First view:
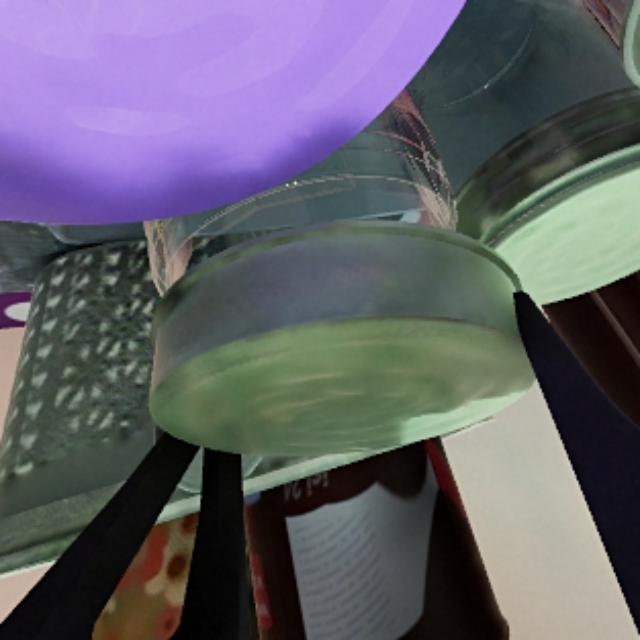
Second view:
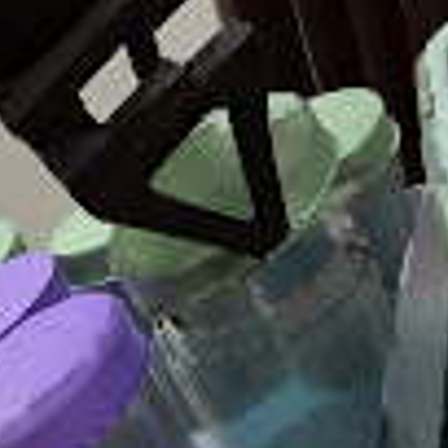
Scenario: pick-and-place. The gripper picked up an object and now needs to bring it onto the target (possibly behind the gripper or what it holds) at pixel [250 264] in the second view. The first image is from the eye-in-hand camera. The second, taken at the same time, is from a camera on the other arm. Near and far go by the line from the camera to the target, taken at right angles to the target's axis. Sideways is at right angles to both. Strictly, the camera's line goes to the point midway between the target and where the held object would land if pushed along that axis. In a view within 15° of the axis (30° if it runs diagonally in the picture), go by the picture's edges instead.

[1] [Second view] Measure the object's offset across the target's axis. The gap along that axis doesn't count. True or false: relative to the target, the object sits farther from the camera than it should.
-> True
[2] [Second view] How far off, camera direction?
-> 1.6 mm too far from the camera.
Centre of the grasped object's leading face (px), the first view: [340, 343]
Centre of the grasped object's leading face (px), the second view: [229, 213]
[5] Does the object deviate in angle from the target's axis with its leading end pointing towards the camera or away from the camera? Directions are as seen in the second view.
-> Away
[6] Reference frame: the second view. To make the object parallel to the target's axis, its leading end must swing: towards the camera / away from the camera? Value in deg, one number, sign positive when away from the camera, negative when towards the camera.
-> -6
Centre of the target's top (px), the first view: [316, 276]
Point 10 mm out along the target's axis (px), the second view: [241, 242]
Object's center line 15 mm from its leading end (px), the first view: [346, 395]
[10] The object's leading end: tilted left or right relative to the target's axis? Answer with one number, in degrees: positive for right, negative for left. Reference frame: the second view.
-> 12
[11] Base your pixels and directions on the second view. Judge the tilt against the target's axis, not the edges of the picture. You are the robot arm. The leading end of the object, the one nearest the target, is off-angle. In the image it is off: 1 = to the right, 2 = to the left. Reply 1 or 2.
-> 1
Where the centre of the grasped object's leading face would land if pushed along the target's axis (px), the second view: [249, 262]
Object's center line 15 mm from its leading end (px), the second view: [209, 185]
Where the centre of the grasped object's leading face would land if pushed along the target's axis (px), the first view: [321, 274]
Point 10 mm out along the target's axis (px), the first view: [324, 305]
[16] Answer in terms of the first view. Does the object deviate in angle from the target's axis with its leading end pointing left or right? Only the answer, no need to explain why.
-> Right
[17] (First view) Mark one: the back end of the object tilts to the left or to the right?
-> left
